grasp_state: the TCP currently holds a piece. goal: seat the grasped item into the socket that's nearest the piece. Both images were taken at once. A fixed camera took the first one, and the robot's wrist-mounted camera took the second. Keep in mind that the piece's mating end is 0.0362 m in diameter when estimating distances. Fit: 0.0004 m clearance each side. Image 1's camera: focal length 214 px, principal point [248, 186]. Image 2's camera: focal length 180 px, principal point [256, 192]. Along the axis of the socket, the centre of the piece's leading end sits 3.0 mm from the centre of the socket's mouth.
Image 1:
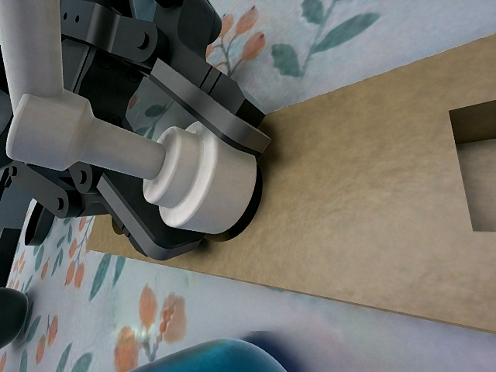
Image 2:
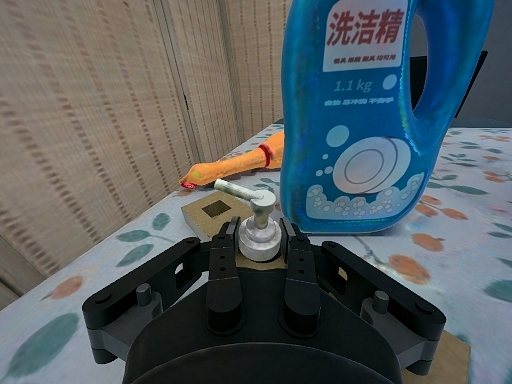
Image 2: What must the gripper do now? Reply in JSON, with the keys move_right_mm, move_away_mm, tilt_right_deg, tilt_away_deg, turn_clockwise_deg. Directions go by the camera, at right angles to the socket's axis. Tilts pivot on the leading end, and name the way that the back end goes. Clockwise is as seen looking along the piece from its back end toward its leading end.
{"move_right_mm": 3.4, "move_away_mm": -0.7, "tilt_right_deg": -6, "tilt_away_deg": 8, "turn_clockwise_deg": 0}
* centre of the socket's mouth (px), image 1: [222, 192]
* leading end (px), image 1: [222, 184]
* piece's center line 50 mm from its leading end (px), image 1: [42, 124]
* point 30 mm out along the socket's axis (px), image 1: [148, 166]
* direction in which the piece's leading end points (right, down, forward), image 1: [0.72, 0.26, 0.65]
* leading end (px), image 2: [259, 242]
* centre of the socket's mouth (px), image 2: [263, 245]
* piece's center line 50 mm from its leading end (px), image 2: [262, 200]
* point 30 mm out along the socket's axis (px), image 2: [261, 219]
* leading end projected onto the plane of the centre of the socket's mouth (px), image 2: [259, 245]
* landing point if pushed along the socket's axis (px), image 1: [228, 186]
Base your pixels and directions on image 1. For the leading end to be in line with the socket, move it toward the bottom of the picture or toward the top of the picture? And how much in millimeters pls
down, 3.0 mm
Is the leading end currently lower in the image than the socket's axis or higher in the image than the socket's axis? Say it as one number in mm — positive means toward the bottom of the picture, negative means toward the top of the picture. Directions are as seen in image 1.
-3.0
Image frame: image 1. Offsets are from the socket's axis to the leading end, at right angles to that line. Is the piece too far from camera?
No
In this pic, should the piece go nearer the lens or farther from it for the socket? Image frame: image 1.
Farther
